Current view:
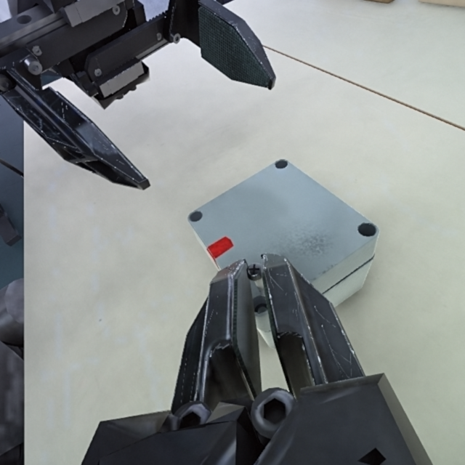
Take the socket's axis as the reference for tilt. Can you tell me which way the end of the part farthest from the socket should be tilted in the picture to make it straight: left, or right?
Right
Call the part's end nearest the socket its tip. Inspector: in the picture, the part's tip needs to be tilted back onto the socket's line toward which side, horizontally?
Left
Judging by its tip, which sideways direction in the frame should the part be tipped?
Left
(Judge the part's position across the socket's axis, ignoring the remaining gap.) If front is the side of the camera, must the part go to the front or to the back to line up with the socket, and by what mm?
To the front, 3 mm.
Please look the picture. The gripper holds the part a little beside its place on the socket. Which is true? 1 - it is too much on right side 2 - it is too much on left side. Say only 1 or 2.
1
